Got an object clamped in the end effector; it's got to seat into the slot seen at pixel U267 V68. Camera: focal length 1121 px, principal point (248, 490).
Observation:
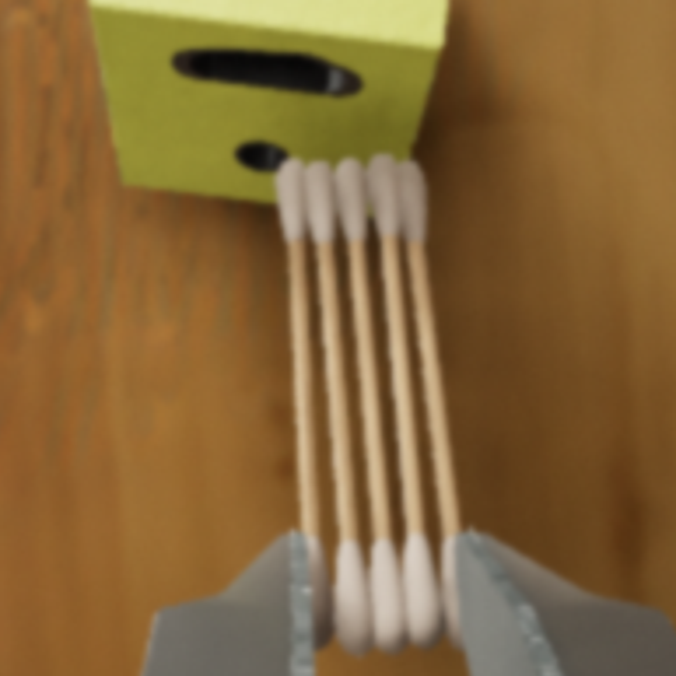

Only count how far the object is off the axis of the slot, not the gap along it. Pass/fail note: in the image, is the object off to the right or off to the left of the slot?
Off to the right
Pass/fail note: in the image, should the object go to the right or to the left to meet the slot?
To the left
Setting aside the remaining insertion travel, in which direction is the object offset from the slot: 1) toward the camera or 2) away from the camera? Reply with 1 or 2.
2
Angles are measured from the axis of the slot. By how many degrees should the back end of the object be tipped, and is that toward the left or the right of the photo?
9°, toward the left.
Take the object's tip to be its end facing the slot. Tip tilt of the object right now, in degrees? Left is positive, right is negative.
+9°
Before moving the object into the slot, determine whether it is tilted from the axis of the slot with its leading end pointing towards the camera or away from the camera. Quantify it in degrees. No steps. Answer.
away, 9°
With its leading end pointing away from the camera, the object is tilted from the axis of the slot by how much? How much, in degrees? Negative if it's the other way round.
9
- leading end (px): (348, 158)
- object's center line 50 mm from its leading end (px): (376, 492)
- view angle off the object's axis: 51°
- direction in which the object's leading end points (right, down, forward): [-0.03, -0.92, 0.39]
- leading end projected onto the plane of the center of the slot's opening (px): (353, 116)
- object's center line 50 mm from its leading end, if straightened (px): (306, 508)
